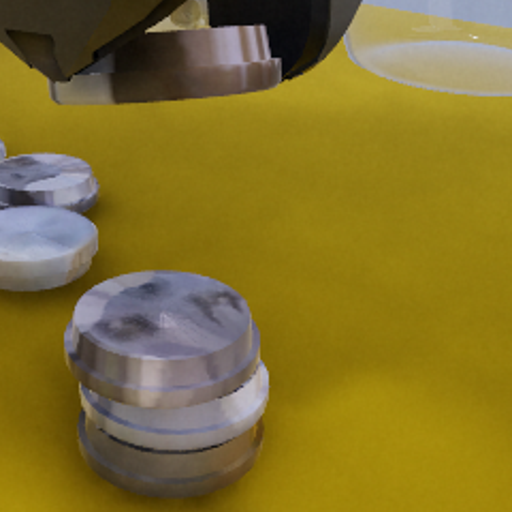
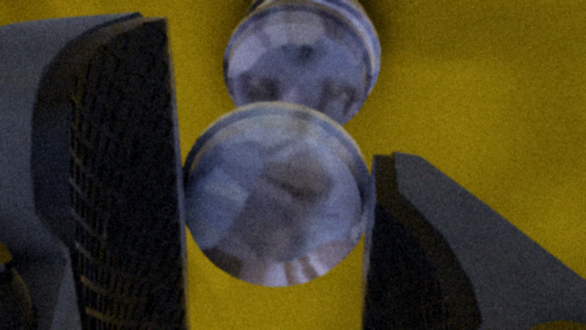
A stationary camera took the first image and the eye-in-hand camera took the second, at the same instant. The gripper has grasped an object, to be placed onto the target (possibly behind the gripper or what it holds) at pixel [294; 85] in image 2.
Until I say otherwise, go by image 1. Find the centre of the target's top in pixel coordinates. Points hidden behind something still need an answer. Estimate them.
[162, 311]

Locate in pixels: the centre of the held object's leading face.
[166, 94]

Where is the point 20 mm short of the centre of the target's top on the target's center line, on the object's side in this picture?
[163, 163]

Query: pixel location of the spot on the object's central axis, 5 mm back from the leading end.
[162, 47]

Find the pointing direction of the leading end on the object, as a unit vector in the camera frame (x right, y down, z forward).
[0.07, 0.94, 0.33]

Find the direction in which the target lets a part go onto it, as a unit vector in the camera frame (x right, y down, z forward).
[-0.03, 0.85, 0.53]

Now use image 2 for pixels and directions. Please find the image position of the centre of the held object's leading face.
[276, 189]

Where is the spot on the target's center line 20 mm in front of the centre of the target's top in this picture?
[281, 154]

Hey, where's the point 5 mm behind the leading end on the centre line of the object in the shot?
[273, 206]

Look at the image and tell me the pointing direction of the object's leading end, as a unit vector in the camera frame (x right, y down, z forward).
[0.06, -0.40, 0.92]

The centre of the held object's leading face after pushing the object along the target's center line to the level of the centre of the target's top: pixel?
[296, 85]

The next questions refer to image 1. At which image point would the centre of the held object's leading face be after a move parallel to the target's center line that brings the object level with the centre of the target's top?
[164, 310]

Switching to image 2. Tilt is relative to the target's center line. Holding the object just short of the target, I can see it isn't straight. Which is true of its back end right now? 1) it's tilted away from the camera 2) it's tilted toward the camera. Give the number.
2

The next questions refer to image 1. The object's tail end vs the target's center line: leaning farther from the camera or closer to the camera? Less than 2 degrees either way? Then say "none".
farther

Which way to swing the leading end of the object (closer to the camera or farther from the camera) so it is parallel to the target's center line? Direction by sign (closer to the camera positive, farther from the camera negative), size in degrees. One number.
-13
